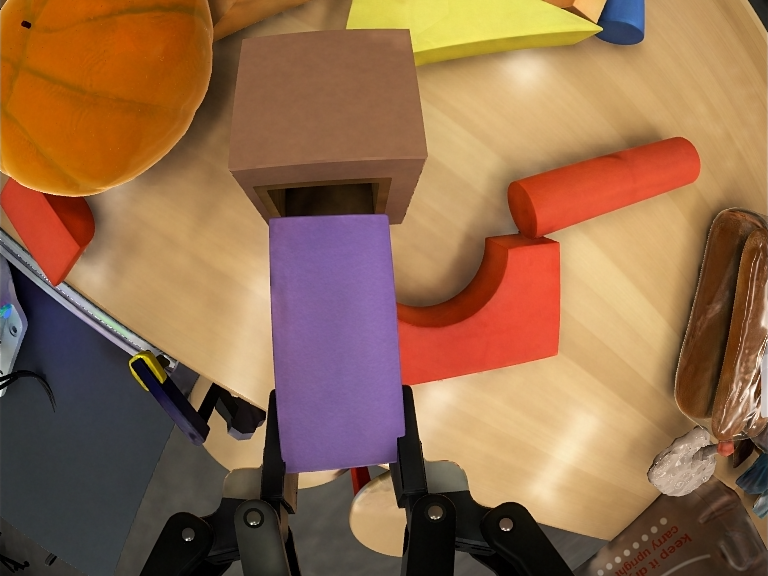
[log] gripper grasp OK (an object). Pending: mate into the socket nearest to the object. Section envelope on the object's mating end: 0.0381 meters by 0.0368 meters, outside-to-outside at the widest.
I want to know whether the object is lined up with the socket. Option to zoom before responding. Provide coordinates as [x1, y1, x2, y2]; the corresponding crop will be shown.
[80, 20, 500, 440]
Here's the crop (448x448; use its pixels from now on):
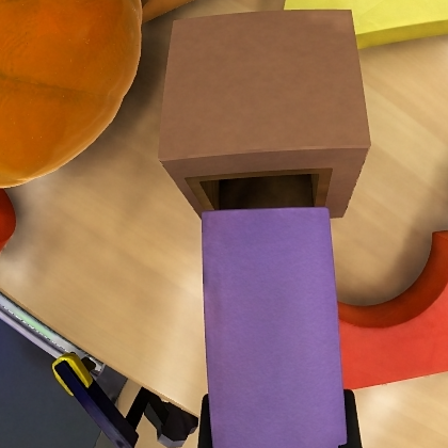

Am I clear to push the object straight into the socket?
No. Twist the object 6.7° anticlockwise, as seen from its tail end. Move the object 0.71 cm further from the camera. Then push it straight in.

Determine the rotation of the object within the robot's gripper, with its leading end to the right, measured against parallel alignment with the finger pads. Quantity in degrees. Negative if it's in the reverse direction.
-2.0

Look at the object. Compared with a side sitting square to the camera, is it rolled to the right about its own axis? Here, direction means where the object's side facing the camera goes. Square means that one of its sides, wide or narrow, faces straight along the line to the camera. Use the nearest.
yes

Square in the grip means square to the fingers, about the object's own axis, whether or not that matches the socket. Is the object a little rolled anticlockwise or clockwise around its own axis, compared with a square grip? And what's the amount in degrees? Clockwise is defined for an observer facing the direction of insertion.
clockwise, 6.1°
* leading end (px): (263, 227)
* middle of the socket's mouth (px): (263, 198)
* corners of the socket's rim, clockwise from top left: (198, 181), (319, 173), (313, 212), (219, 218)
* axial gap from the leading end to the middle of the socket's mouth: 1.26 cm
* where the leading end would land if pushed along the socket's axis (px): (261, 191)
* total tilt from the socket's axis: 0.9°
